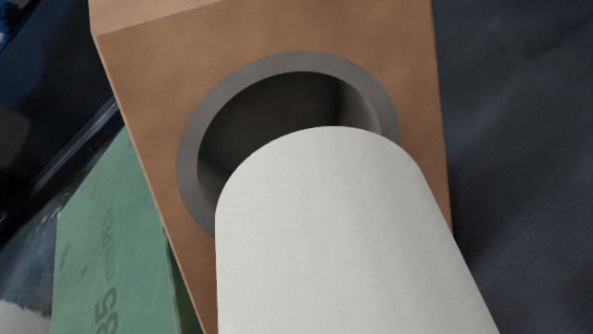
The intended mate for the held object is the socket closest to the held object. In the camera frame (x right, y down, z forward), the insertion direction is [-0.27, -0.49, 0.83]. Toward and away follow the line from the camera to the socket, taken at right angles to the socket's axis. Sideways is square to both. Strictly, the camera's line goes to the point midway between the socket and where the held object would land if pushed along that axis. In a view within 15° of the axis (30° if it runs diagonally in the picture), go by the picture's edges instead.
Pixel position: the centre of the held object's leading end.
(323, 217)
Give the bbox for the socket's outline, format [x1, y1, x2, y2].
[196, 71, 381, 239]
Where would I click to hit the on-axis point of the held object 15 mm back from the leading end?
(334, 266)
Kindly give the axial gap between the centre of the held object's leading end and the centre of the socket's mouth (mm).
25 mm
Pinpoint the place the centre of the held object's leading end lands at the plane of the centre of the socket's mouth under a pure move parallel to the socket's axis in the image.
(290, 158)
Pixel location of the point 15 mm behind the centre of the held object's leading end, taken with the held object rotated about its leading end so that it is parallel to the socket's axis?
(347, 262)
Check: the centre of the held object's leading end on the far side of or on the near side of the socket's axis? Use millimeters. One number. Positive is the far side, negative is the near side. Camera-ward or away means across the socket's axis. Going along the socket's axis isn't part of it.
-1
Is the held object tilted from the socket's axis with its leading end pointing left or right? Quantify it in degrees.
Right, 9 degrees
